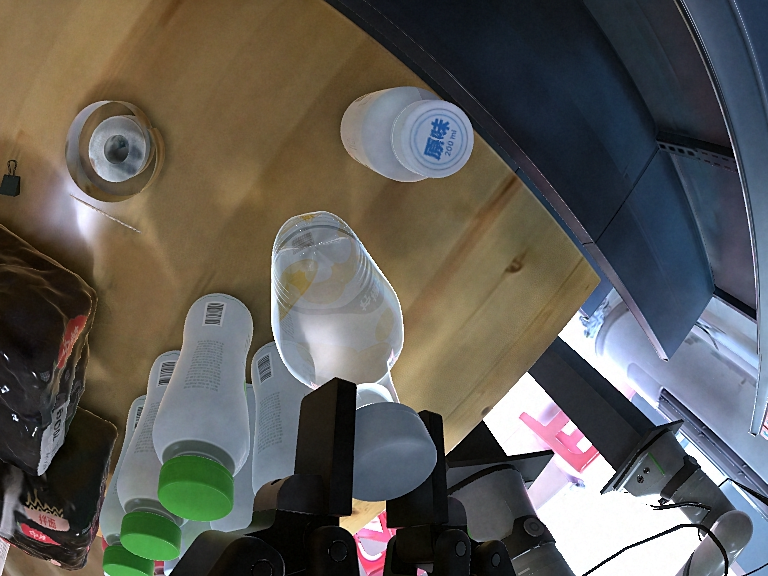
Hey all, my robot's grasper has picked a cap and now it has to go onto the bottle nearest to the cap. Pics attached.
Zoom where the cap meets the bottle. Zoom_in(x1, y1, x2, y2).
zoom_in(280, 320, 480, 520)
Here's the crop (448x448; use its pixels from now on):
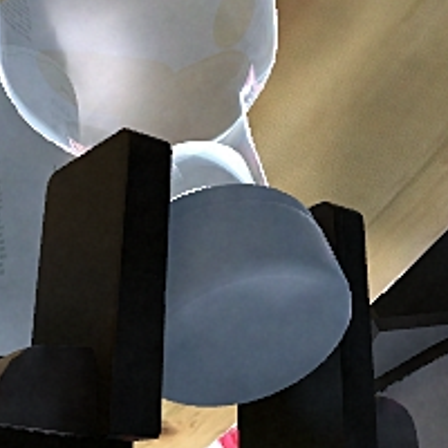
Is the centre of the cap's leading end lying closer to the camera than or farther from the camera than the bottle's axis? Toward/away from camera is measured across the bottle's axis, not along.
closer
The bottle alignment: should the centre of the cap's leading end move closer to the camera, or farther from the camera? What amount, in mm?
13.1 mm farther
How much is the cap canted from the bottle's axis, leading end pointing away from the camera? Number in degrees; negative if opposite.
2
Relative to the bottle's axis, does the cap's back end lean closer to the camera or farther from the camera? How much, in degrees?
2° closer
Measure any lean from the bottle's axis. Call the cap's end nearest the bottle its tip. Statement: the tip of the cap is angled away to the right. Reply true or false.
false
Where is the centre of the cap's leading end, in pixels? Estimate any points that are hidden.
(214, 264)
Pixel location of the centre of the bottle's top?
(206, 237)
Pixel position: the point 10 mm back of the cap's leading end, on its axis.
(236, 316)
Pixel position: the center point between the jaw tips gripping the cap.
(212, 197)
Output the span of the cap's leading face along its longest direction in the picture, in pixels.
217
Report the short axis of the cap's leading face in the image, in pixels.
141
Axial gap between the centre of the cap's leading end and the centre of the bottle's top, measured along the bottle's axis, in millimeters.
16.9 mm
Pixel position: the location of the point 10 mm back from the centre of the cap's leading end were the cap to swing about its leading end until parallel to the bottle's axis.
(234, 318)
